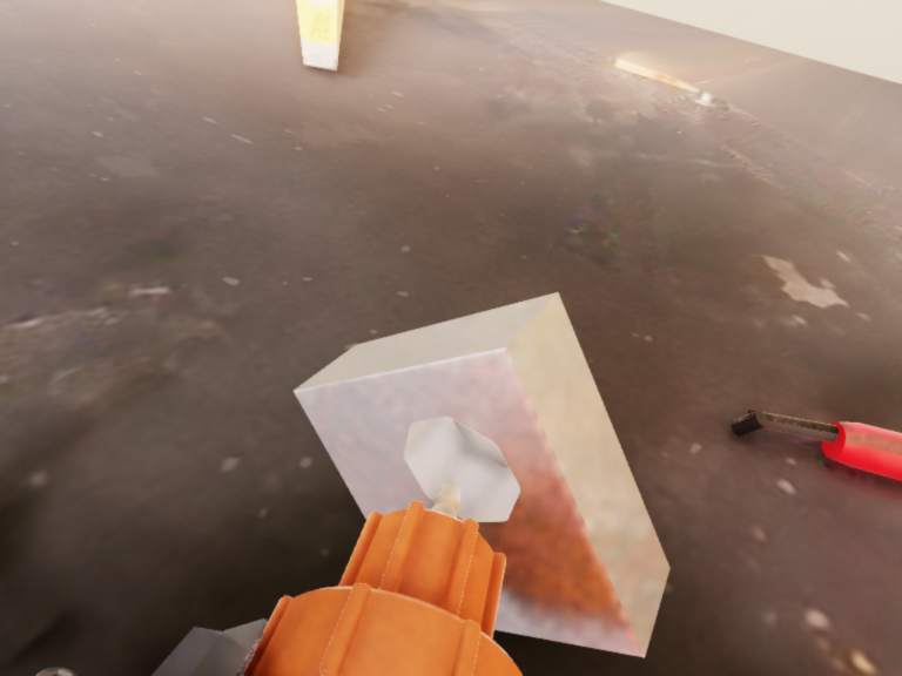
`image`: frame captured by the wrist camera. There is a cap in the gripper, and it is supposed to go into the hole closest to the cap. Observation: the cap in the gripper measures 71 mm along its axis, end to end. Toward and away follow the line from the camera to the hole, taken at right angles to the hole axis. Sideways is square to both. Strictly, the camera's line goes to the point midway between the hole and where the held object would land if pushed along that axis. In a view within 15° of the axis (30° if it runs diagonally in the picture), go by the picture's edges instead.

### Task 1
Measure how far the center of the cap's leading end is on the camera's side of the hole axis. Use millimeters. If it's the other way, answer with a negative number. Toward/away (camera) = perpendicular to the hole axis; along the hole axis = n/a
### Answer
0.8
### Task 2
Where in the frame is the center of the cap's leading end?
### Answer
[451, 488]
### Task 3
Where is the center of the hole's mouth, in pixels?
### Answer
[458, 471]
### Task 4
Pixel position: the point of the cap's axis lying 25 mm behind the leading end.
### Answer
[430, 560]
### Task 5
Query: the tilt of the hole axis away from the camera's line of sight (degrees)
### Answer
52
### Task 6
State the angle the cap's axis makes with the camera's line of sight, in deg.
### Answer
52
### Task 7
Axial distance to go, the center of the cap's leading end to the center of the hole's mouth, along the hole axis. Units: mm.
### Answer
7.5 mm
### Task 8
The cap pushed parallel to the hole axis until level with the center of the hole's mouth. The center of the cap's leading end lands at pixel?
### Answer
[463, 473]
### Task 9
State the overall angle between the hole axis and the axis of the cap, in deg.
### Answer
17
